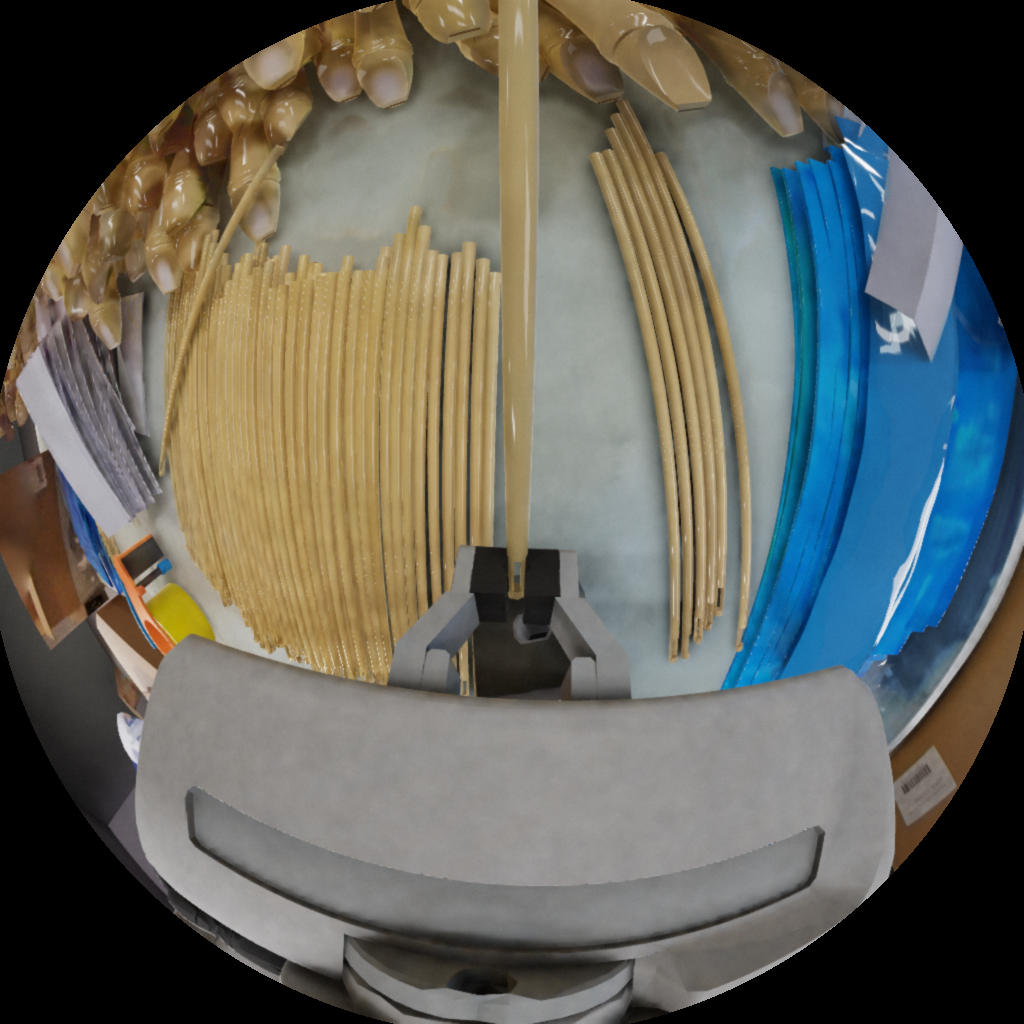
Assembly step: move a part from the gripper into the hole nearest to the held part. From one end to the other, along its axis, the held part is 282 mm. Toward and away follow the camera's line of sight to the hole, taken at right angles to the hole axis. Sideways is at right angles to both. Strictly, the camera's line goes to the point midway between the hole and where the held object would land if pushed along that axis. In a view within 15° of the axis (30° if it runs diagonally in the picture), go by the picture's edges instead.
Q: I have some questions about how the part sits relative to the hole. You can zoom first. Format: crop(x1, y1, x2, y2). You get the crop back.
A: crop(470, 520, 610, 660)
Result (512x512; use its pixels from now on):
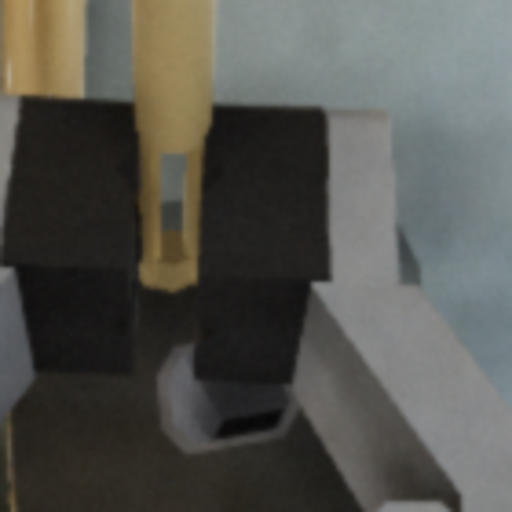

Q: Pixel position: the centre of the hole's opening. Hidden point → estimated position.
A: x=227, y=391

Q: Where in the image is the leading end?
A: x=171, y=274

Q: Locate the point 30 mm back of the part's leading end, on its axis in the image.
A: x=173, y=55

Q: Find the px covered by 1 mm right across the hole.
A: 10.2

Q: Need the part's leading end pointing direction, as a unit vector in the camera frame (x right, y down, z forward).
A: [0.00, 0.71, 0.71]

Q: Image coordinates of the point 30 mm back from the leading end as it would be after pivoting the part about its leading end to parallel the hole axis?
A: x=77, y=102

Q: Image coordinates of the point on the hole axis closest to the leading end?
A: x=195, y=334

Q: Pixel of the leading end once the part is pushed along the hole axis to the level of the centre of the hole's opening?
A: x=205, y=336

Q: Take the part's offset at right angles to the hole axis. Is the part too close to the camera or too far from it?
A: Too far

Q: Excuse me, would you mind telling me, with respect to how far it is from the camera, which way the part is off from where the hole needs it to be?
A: Too far from the camera
